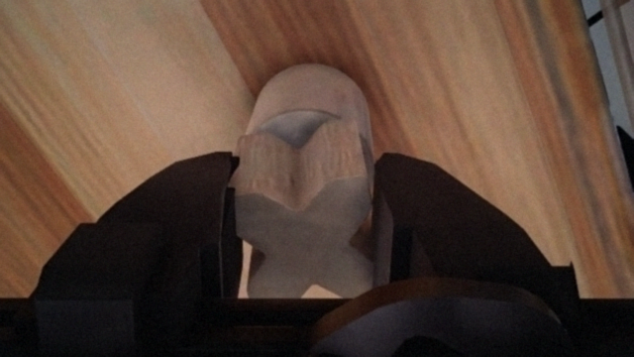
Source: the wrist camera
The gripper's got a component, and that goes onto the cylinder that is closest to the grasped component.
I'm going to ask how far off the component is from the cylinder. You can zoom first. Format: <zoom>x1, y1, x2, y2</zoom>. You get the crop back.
<zoom>170, 60, 410, 300</zoom>
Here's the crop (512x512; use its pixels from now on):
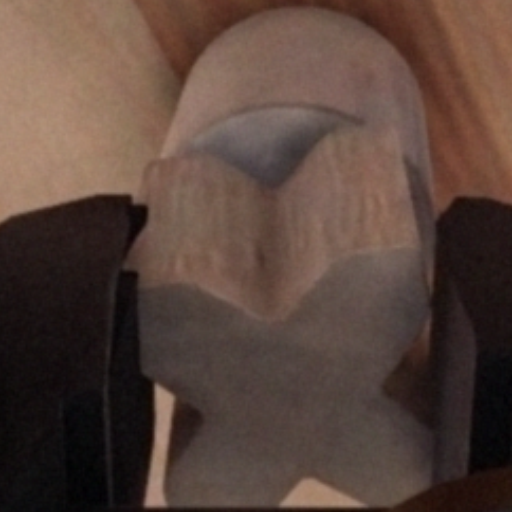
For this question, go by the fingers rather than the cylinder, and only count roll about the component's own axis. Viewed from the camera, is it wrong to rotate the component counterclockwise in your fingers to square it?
Yes
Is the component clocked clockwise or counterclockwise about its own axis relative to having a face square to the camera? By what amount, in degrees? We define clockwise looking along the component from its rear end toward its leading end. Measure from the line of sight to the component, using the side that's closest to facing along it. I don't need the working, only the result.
Counterclockwise, 9°
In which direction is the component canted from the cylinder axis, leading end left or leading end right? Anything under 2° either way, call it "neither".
Left
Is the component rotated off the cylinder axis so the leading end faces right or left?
Left
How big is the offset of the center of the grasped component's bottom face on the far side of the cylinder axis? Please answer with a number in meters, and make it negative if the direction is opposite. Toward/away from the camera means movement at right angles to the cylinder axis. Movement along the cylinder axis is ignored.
0.0001
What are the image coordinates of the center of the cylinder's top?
(289, 240)
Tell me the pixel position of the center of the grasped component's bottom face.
(289, 258)
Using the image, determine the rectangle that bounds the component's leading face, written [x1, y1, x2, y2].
[137, 118, 429, 385]
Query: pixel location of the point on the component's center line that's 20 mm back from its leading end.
(291, 374)
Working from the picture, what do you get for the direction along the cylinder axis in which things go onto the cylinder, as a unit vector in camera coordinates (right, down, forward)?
[0.03, -0.48, 0.88]
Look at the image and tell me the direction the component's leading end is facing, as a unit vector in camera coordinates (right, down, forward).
[-0.02, -0.47, 0.88]
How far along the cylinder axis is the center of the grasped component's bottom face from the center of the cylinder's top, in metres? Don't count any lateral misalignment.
0.0035 m
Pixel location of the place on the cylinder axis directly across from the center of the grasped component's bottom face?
(287, 257)
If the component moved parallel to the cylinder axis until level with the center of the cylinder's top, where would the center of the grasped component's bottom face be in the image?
(291, 241)
